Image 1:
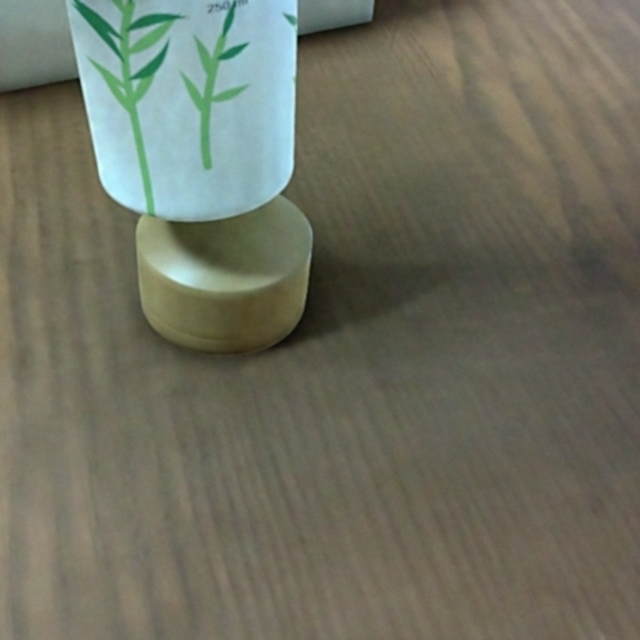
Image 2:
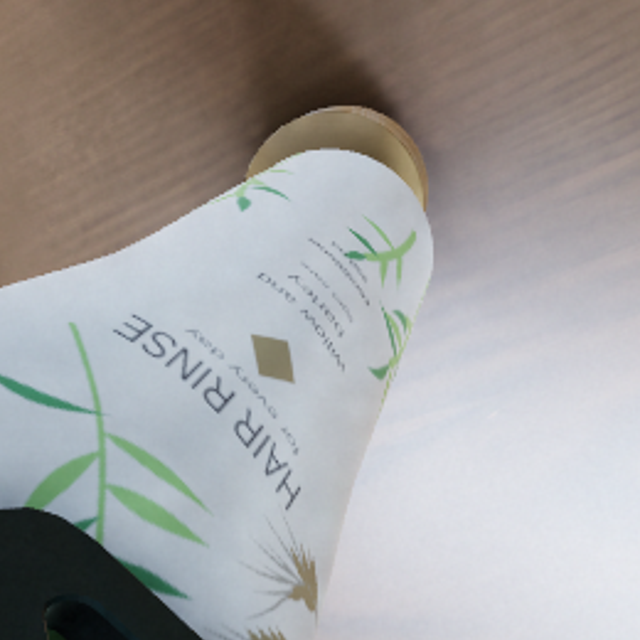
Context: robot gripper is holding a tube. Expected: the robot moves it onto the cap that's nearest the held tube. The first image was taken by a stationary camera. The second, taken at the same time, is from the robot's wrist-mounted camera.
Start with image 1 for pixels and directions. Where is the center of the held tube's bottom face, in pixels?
(197, 171)
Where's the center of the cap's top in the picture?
(224, 232)
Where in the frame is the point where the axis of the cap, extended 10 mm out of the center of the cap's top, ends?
(225, 202)
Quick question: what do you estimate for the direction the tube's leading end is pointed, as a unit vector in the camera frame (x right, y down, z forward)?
[-0.01, 0.78, 0.62]
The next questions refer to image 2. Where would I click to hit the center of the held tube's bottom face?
(331, 251)
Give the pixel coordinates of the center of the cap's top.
(329, 208)
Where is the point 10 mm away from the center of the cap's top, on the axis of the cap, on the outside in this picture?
(323, 215)
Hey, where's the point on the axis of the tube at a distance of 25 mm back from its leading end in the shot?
(305, 284)
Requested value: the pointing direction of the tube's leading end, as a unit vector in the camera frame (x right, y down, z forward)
[0.35, -0.45, 0.82]
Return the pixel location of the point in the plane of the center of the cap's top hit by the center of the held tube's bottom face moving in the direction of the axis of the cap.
(344, 233)
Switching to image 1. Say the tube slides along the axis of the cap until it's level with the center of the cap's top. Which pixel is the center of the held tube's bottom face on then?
(197, 236)
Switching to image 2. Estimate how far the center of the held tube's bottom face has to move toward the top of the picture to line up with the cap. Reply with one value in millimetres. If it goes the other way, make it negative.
+6.4
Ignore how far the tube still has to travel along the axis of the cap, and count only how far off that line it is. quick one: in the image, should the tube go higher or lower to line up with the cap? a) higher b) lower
a
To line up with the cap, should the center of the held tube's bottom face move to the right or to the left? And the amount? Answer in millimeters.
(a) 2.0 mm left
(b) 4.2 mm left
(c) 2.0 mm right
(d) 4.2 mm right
b
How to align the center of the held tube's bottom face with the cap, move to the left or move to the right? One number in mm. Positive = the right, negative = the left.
-4.2
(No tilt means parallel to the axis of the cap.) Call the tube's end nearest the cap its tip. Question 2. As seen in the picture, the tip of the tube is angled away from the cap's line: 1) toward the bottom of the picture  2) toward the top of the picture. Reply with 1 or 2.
2
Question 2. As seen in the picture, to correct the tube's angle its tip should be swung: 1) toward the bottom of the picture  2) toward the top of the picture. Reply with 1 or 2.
1
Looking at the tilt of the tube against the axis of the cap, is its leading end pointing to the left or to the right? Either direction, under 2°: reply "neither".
Right
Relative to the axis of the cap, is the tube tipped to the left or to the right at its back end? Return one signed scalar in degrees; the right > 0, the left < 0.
-4
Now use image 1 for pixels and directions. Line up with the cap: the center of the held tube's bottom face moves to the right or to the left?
Right
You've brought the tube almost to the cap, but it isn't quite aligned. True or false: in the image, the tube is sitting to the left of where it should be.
True
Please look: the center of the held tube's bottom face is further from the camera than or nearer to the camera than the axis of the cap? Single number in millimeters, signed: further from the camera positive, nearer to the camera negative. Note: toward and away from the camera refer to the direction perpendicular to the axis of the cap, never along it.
-2.2
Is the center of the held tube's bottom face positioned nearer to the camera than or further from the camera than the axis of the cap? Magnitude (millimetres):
2.2 mm nearer
